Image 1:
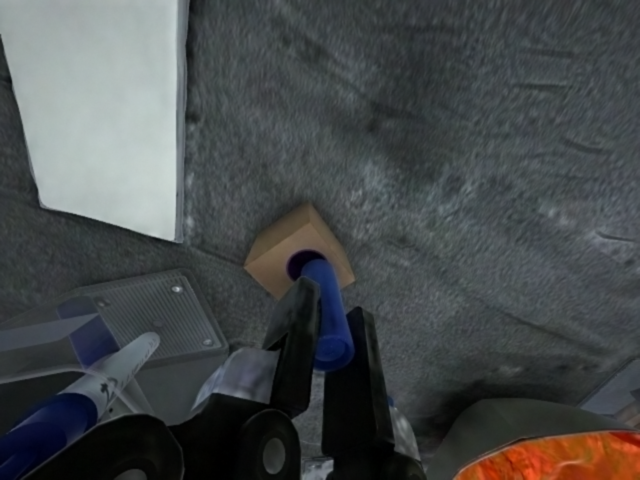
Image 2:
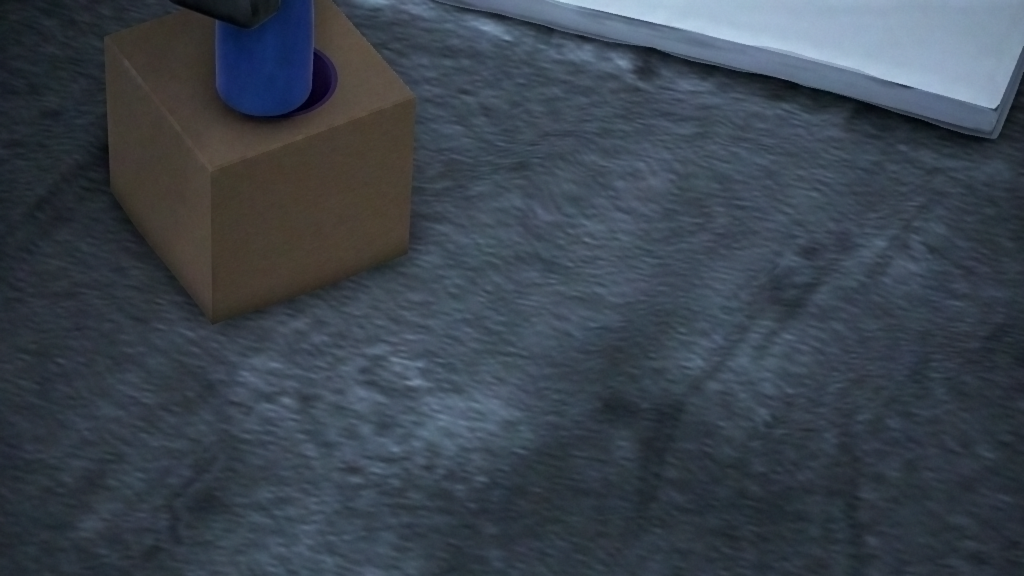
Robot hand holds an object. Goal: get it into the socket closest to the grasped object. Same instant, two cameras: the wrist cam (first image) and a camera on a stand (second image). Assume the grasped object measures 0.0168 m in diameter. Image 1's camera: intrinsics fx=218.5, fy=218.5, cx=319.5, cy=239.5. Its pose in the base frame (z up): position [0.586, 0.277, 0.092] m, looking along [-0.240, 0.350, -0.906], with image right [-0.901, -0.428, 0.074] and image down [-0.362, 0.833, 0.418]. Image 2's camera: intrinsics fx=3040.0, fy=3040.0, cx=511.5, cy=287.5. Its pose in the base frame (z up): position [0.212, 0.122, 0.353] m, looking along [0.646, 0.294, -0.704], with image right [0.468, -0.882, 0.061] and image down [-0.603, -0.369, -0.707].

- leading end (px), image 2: (264, 84)

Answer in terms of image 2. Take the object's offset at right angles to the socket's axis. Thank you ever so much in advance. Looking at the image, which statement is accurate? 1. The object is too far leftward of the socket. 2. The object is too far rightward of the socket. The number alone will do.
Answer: 1

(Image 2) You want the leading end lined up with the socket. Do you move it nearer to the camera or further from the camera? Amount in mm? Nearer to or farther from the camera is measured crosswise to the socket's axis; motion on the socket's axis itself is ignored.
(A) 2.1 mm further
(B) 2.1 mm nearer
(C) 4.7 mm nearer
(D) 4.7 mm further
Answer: D
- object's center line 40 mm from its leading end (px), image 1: (327, 341)
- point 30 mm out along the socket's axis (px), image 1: (309, 311)
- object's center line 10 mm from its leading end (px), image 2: (264, 41)
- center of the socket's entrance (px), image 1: (307, 268)
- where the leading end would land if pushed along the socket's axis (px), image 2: (264, 95)
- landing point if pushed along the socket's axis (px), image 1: (317, 271)
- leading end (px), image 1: (317, 273)
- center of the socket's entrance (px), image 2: (277, 77)
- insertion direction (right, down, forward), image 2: [-0.06, 0.71, 0.70]
